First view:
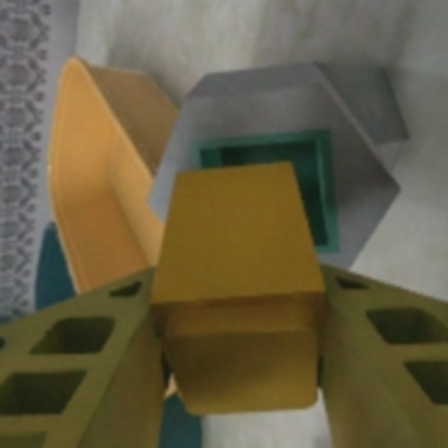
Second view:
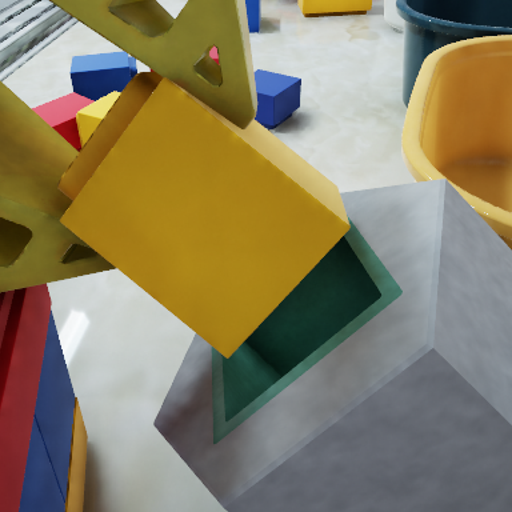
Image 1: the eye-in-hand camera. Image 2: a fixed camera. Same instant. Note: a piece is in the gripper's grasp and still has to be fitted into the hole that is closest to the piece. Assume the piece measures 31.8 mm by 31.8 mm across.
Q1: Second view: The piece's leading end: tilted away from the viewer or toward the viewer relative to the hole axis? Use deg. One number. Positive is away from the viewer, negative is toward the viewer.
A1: -11.7
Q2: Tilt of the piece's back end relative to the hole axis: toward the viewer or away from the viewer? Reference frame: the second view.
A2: Away
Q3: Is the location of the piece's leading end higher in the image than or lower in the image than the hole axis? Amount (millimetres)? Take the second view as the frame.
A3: 7 mm higher
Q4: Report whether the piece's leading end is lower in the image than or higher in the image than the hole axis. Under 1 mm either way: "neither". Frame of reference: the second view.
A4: Higher
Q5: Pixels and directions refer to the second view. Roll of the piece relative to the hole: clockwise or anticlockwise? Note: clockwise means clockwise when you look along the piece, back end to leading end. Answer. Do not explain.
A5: Clockwise
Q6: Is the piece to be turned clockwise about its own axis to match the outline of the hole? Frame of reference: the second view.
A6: No
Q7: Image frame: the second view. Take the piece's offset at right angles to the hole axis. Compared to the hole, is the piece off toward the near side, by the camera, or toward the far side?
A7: Toward the near side, 2 mm.
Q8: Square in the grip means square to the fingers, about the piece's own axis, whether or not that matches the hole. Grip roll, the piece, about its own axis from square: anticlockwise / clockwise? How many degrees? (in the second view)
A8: 5.1° anticlockwise
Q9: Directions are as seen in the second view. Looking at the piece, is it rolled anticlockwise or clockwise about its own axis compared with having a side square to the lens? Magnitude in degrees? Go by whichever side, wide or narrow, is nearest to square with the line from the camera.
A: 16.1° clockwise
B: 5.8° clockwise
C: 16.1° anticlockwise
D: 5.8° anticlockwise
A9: A
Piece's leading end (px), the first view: (238, 210)
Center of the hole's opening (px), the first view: (264, 198)
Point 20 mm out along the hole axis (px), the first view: (260, 240)
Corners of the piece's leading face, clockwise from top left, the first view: (175, 171), (291, 160), (295, 245), (193, 253)
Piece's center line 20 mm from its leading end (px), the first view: (241, 269)
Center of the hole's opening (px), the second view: (285, 309)
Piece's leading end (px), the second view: (288, 264)
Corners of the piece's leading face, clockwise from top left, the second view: (338, 186), (351, 227), (227, 360), (244, 290)
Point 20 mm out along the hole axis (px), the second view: (215, 244)
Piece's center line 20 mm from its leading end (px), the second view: (208, 199)
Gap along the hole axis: 7 mm
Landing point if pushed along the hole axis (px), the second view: (313, 288)
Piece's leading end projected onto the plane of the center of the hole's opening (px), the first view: (241, 197)
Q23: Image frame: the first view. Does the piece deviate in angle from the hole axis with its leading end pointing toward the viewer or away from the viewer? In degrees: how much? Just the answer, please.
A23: 8.2° toward
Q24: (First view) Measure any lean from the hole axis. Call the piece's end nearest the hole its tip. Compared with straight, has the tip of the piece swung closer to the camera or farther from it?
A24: closer
